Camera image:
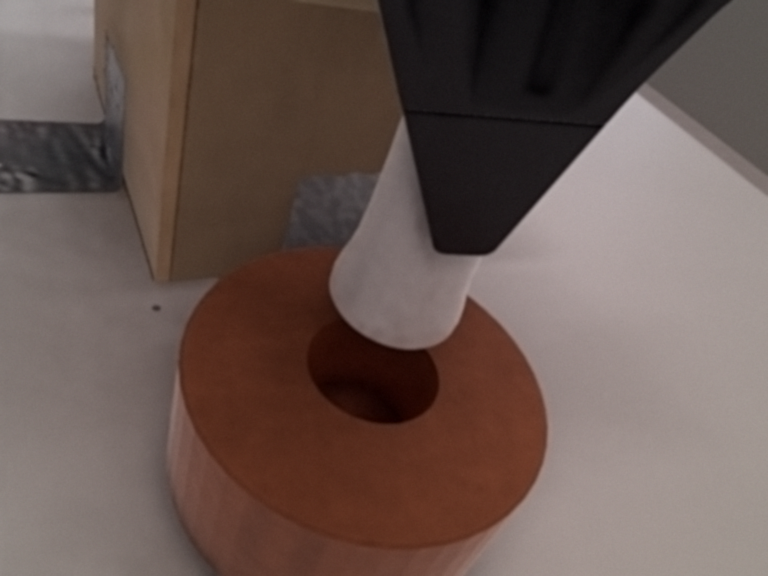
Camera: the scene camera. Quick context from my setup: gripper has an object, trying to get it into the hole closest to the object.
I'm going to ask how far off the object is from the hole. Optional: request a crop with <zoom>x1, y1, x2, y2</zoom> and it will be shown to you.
<zoom>220, 170, 510, 460</zoom>
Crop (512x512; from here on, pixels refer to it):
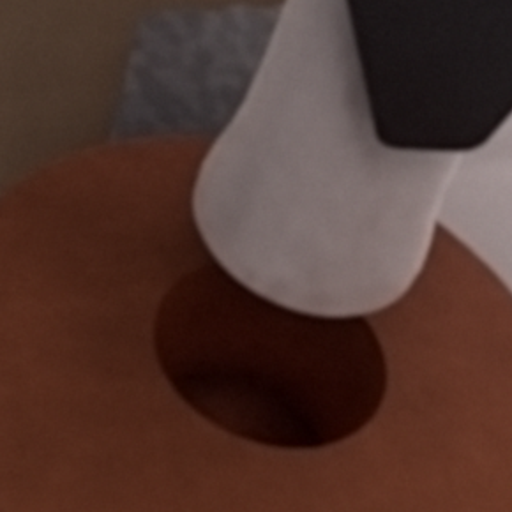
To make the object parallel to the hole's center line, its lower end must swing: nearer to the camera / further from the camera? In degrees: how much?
1 degree nearer
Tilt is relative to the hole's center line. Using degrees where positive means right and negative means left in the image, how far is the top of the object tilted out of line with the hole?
2°
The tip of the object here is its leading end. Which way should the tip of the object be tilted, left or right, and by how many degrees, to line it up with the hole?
Right, 2 degrees
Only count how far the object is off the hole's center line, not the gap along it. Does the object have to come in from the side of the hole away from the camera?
Yes
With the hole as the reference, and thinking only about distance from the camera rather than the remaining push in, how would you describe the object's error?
Further from the camera than the target
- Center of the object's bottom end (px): (304, 231)
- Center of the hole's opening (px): (272, 347)
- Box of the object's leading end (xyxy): [190, 151, 412, 322]
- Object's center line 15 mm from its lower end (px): (344, 146)
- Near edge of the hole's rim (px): (236, 436)
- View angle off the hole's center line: 44 degrees
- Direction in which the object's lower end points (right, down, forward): [-0.32, 0.70, 0.64]
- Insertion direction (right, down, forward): [-0.28, 0.72, 0.63]
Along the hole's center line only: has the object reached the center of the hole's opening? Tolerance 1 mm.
No
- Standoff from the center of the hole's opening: 13.5 mm
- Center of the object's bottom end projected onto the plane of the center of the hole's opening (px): (275, 301)
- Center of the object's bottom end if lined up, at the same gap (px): (302, 276)
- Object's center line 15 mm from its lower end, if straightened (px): (340, 143)
